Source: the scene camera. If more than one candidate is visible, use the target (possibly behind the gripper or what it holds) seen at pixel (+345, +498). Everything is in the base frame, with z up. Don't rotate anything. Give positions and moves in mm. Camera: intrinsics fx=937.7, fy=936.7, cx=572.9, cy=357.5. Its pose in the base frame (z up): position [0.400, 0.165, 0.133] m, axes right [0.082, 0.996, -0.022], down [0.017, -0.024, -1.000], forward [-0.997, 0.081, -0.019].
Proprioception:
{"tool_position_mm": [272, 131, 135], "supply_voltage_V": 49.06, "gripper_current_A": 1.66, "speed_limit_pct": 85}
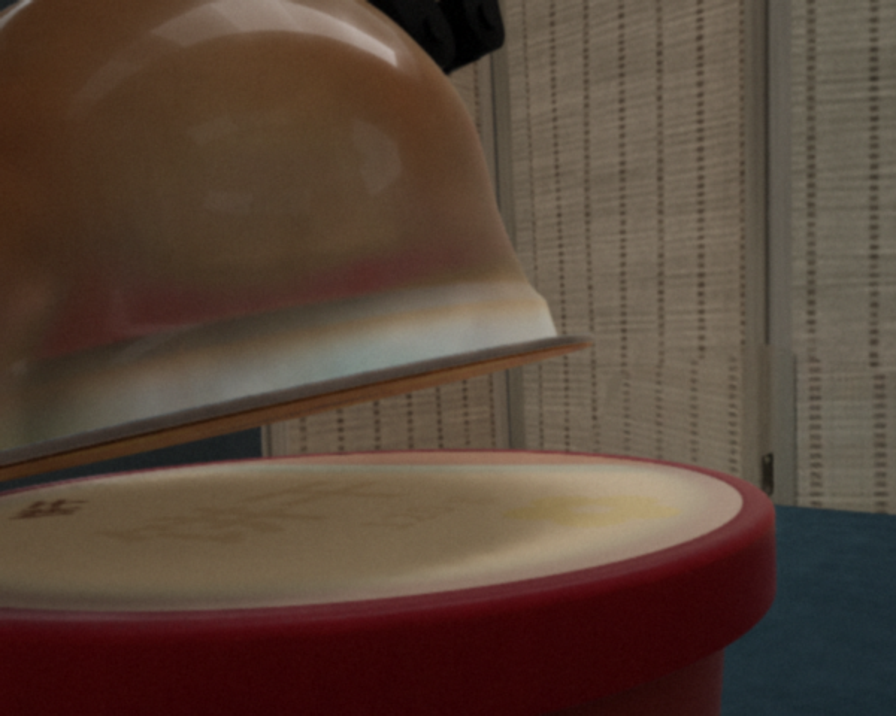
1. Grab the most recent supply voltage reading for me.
49.06 V
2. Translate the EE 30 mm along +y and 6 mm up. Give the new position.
[272, 161, 141]
